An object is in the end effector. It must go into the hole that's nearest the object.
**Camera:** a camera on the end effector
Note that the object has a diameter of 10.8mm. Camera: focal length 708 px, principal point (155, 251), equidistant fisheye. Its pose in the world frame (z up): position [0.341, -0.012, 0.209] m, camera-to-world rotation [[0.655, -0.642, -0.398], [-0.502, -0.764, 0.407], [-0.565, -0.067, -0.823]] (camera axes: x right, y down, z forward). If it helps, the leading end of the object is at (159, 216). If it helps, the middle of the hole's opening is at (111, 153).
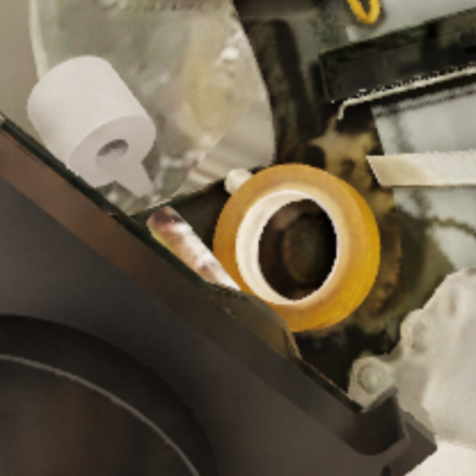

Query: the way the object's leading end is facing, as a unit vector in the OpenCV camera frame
[-0.55, -0.72, 0.42]

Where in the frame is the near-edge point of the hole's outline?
(105, 144)

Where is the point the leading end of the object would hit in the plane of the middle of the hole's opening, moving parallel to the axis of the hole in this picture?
(121, 161)

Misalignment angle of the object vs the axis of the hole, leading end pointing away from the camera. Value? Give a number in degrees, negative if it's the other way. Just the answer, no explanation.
1

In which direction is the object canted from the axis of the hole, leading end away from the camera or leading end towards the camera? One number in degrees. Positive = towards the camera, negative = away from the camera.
-1

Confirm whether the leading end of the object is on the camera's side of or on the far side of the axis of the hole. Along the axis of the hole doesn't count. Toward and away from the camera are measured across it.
Far side

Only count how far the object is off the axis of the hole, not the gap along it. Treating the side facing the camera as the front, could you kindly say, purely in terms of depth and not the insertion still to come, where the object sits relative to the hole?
Behind it

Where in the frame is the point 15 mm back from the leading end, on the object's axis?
(187, 252)

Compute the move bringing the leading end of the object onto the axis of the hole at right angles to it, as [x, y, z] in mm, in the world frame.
[2.0, 0.0, 7.2]

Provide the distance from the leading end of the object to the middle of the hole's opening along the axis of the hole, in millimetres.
24.2

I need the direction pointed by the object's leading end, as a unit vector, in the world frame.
[-0.07, 1.00, 0.02]

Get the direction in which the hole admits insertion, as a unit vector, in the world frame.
[0.00, 1.00, 0.00]

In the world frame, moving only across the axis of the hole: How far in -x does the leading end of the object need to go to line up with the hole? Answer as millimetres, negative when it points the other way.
-2.0
